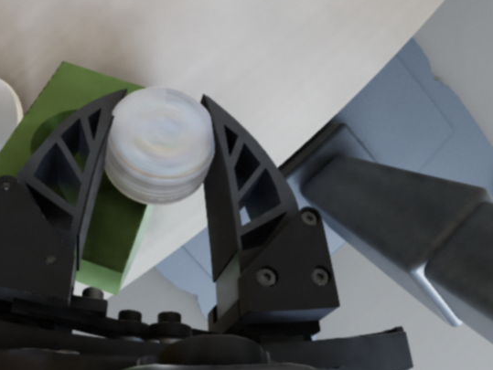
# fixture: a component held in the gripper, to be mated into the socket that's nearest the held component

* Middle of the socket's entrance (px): [83, 148]
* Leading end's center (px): [155, 156]
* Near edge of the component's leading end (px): [151, 206]
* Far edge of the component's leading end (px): [159, 112]
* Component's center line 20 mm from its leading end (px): [163, 130]
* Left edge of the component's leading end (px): [102, 149]
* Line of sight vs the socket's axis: 37°
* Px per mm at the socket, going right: 2.4
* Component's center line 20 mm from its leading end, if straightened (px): [164, 123]
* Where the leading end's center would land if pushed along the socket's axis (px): [151, 172]
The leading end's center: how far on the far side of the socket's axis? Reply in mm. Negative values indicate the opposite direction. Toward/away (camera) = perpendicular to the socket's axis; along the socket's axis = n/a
-7
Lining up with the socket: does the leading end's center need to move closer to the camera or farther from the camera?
Farther
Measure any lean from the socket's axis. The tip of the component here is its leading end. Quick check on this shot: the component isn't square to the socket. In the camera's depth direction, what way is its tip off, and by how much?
Away from the camera, 10°
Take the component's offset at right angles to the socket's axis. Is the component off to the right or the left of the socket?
It's off to the right.
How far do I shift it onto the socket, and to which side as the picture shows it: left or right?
29 mm to the left
